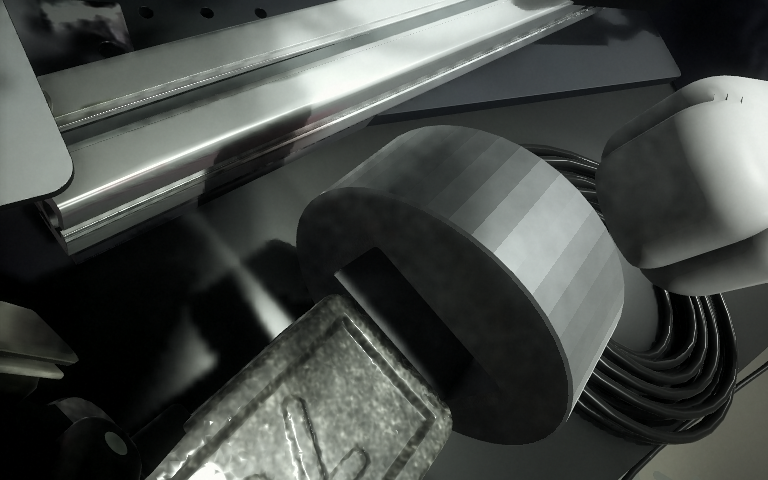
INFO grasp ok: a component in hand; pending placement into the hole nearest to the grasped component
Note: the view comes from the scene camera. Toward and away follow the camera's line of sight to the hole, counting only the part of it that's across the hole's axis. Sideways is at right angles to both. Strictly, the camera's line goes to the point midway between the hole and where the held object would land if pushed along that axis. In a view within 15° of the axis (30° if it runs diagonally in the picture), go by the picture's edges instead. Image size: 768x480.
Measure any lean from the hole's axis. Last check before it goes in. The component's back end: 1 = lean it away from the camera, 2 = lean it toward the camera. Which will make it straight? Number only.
1

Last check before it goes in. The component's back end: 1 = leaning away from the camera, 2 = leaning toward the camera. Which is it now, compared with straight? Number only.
2

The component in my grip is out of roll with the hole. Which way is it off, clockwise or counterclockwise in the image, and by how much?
Counterclockwise, by 3°.

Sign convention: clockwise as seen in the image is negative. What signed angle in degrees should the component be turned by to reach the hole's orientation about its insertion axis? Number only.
-3

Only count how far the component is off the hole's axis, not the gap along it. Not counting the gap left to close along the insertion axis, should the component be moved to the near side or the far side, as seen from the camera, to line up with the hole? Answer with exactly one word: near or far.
near

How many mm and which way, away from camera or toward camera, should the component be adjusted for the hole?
12.3 mm toward the camera.

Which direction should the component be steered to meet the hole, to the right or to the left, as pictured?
It should be steered to the right.

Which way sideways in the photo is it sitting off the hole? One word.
left
